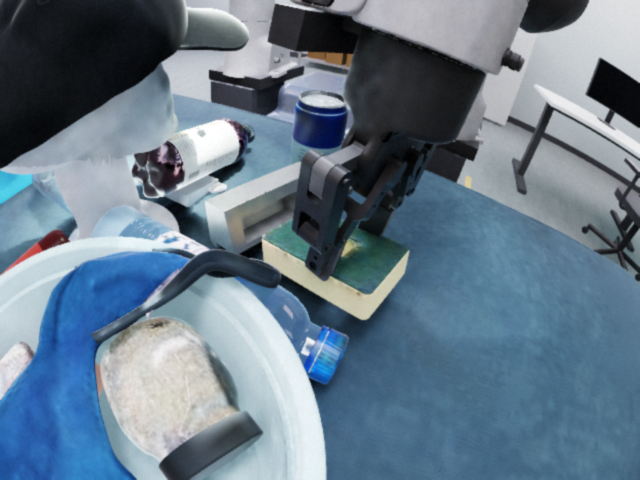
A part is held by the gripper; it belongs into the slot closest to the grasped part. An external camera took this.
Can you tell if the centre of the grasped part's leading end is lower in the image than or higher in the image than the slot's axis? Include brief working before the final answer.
Leading end at [287, 233], slot at [273, 216]
Gap along the axis ≈ 22.5 mm
Pushed straight in, it lands at [272, 226]
Its miss has a component of 9.1 px toward the bottom of the picture
Scale that way ≈ 1.02 px/mm
Offset = 9.1 / 1.02 = 8.9 mm
Answer: Lower
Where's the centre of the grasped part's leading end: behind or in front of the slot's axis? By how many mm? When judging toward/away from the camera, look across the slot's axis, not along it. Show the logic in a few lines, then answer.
Leading end at [287, 233], slot at [273, 216]
Gap along the axis ≈ 22.5 mm
Pushed straight in, it lands at [272, 226]
Its miss has a component of 4.0 px away from the viewer
Scale that way ≈ 0.75 px/mm
Offset = 4.0 / 0.75 = 5.3 mm
Answer: 5.3 mm behind
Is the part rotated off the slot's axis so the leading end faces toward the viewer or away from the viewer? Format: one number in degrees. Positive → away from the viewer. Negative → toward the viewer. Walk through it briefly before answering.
Leading end at [287, 233]
50 mm back along its center line: [329, 253]
If it were straight, that would be at [325, 252]
The difference has a component of 4.7 px away from the viewer
At about 0.7 px/mm, that's 4.7 / 0.7 = 6.7 mm
Its tail end leans asin(6.7 / 50) = 8° that way, so its leading end points toward the viewer
Answer: -8
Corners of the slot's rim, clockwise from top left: [240, 217], [298, 190], [301, 214], [246, 243]
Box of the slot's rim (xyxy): [240, 190, 301, 243]
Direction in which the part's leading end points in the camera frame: [-0.78, -0.36, 0.52]
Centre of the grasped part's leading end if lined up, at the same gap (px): [288, 222]
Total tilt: 8 degrees
